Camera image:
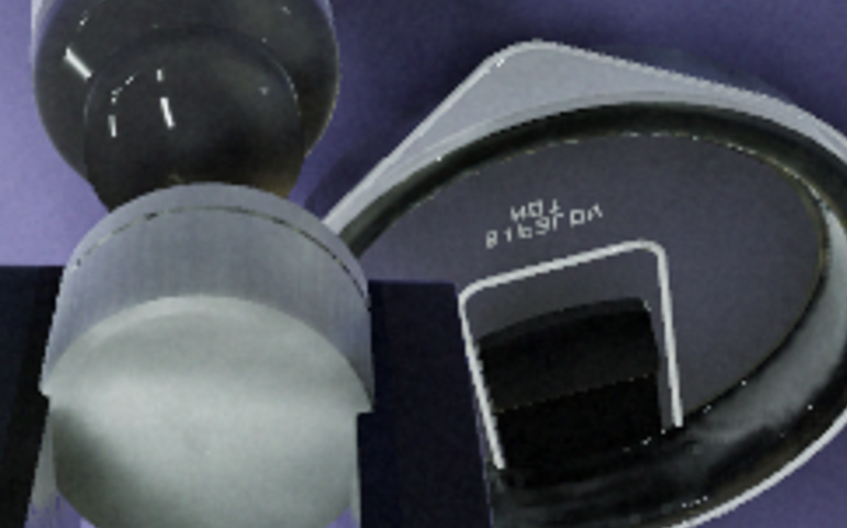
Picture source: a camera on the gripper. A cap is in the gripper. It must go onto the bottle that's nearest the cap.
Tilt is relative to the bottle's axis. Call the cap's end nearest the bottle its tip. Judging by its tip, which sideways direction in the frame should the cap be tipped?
Left
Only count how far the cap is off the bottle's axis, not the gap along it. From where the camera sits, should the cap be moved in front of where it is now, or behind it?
in front
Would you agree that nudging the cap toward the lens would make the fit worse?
No
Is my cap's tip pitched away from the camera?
Yes.
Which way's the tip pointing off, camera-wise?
Away from the camera.
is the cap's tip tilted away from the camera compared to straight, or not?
yes
